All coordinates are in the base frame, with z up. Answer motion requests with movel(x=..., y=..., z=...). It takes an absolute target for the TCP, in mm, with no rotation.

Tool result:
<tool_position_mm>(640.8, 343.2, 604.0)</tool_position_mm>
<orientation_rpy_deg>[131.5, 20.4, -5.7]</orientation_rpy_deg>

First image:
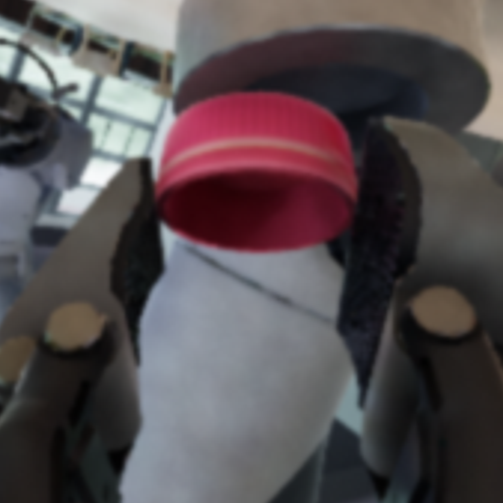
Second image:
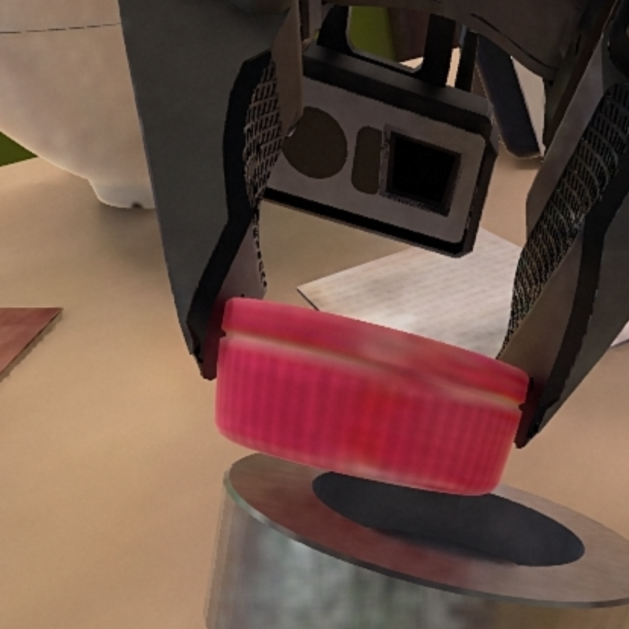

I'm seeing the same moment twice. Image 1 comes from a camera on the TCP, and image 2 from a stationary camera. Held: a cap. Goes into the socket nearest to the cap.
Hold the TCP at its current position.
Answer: movel(x=640.8, y=343.2, z=604.0)
